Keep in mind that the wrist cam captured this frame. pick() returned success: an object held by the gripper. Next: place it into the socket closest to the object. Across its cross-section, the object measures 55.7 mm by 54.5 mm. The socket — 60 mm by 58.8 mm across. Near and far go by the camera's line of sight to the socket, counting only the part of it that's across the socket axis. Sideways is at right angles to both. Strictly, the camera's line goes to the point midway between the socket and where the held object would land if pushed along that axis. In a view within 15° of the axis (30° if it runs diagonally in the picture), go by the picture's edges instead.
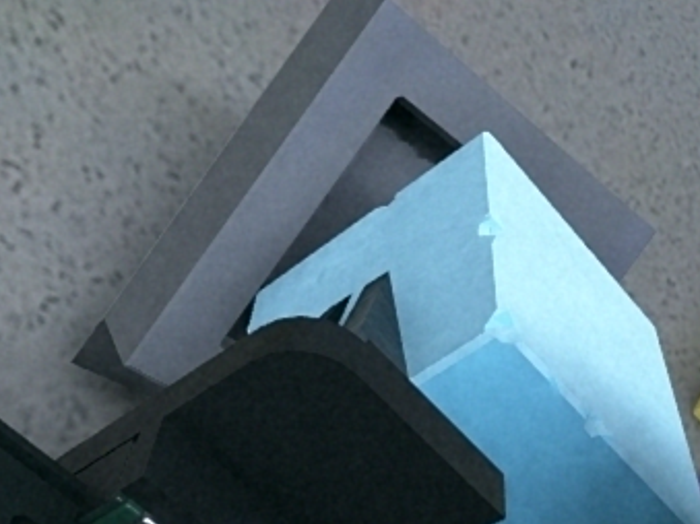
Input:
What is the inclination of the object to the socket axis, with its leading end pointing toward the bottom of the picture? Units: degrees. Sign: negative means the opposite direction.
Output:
-26
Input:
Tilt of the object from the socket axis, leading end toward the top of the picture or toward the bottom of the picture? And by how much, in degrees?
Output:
26 degrees up
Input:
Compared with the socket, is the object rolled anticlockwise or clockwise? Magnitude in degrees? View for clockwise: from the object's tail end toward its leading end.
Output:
9 degrees clockwise
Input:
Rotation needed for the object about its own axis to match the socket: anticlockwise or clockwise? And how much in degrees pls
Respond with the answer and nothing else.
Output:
9 degrees anticlockwise
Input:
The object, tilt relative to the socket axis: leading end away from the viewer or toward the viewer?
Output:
Away
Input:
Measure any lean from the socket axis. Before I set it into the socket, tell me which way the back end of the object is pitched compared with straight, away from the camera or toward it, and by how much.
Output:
Toward the camera by 8°
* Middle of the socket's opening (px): (416, 295)
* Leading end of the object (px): (456, 309)
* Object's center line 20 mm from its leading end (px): (458, 374)
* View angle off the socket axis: 30 degrees
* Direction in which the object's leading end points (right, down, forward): [0.01, -0.57, 0.82]
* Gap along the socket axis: 16.3 mm
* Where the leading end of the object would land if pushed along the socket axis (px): (423, 283)
